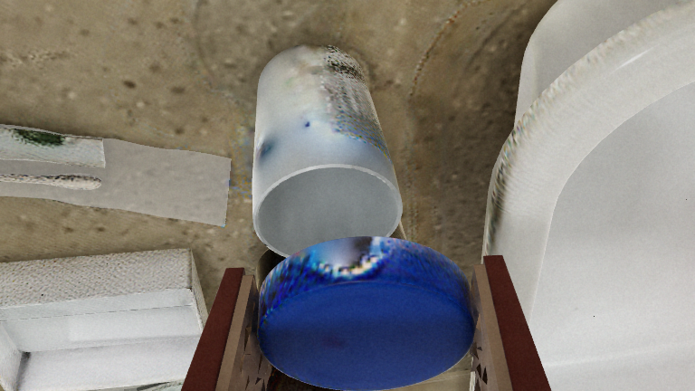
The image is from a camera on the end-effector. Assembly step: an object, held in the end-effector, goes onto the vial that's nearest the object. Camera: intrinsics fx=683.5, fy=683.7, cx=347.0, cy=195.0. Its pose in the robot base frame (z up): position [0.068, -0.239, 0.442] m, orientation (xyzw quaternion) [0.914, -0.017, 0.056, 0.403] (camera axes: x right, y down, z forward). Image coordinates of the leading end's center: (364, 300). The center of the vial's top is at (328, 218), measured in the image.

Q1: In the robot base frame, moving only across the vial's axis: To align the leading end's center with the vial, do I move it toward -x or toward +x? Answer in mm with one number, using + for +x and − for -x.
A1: -3.7

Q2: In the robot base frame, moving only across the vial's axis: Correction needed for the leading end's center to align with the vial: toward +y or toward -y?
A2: -y

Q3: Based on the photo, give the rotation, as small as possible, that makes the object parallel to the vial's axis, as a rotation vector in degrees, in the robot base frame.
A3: [-1, 6, 0]

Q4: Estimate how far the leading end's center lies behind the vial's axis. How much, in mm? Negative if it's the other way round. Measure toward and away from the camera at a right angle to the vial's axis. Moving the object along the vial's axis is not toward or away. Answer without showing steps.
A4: -15.1

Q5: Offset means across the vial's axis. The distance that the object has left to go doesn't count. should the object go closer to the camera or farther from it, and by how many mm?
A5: farther from the camera, 15.1 mm

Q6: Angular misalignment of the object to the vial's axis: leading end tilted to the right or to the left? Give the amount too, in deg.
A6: Right, 5.9°

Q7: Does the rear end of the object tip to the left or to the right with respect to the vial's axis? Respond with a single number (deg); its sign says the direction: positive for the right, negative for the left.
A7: -5.9

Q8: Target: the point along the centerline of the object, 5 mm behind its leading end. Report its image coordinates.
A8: (365, 322)

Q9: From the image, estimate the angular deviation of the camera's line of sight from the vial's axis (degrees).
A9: 49.6°

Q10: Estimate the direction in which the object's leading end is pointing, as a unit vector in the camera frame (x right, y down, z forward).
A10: [-0.01, -0.74, 0.67]

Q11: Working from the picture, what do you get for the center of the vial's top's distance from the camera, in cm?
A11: 16.6 cm

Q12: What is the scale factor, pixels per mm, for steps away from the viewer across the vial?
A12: 2.7

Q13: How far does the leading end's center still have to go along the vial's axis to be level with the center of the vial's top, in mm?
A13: 34.4 mm

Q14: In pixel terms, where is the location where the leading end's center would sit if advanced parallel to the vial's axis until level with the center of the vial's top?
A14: (344, 172)

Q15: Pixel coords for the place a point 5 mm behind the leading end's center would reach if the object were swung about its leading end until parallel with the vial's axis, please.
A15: (368, 322)
